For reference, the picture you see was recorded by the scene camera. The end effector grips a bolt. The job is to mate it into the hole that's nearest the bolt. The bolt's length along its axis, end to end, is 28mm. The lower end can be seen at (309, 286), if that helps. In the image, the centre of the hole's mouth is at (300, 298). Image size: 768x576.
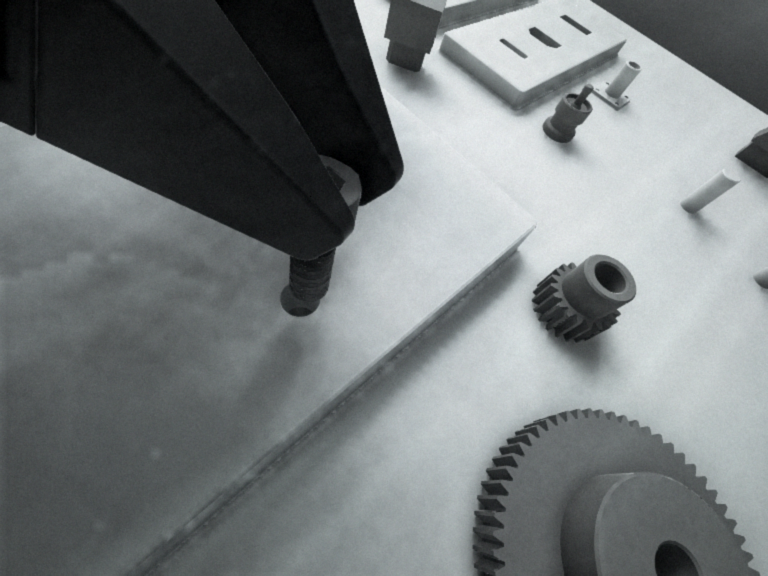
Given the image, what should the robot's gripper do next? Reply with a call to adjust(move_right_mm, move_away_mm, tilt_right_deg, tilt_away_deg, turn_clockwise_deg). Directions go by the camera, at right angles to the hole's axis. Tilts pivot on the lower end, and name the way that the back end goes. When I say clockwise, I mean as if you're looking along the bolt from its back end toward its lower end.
adjust(-1.8, 1.6, -1, -5, 0)
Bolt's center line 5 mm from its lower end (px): (310, 272)
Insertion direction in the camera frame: [-0.21, 0.48, 0.85]
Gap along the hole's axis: 9 mm
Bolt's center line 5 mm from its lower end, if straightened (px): (309, 274)
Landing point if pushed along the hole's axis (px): (307, 305)
